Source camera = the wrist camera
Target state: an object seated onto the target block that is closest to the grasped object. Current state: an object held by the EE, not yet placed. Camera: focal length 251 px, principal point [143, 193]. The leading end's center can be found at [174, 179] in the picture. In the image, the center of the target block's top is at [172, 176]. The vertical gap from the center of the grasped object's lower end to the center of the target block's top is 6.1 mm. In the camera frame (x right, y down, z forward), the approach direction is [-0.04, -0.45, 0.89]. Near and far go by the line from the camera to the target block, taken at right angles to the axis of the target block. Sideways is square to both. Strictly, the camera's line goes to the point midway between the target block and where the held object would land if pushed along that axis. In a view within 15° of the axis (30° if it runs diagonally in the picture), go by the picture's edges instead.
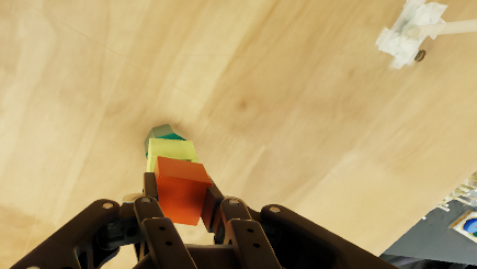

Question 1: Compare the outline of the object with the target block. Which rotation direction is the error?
Clockwise
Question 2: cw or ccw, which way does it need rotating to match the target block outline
ccw
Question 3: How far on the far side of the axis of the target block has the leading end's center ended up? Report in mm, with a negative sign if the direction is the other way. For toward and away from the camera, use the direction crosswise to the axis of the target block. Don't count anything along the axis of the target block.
0.2
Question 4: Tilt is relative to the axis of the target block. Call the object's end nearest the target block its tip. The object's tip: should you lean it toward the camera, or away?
away
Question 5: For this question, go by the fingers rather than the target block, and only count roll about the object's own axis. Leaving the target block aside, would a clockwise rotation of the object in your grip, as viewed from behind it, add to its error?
Yes
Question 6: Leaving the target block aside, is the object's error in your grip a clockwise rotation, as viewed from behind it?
Yes
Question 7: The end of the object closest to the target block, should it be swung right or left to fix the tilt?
It should be swung left.
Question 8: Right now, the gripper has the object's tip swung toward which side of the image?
Right
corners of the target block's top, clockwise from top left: [151, 156], [199, 159], [192, 195], [147, 192]
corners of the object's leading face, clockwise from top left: [157, 155], [203, 163], [189, 201], [146, 195]
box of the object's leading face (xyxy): [146, 155, 203, 201]
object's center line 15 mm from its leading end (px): [177, 191]
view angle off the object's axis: 31°
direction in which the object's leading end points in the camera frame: [-0.03, -0.54, 0.84]
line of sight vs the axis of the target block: 24°
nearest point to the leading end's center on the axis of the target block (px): [174, 179]
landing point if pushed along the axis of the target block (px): [173, 176]
